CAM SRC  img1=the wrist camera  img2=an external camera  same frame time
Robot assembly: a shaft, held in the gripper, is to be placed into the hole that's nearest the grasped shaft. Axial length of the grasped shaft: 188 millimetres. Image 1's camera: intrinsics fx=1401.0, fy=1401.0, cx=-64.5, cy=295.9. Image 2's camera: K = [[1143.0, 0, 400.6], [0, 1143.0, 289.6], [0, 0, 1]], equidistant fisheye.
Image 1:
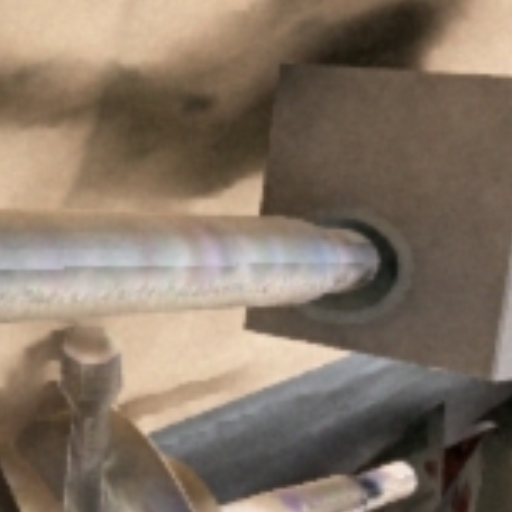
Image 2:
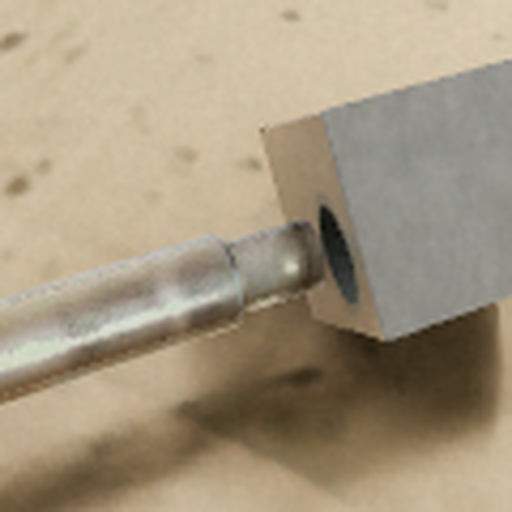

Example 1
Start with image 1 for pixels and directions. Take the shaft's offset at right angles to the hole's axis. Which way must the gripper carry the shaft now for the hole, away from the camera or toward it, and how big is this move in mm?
Away from the camera, 1.7 mm.
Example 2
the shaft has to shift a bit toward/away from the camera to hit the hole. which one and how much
away, 1.7 mm
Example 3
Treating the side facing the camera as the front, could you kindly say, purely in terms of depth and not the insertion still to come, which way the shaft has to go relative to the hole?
Toward the back
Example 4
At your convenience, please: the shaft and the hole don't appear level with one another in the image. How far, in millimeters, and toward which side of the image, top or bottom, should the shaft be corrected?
Toward the bottom, 0.8 mm
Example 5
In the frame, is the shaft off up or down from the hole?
up
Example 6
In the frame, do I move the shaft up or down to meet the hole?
down
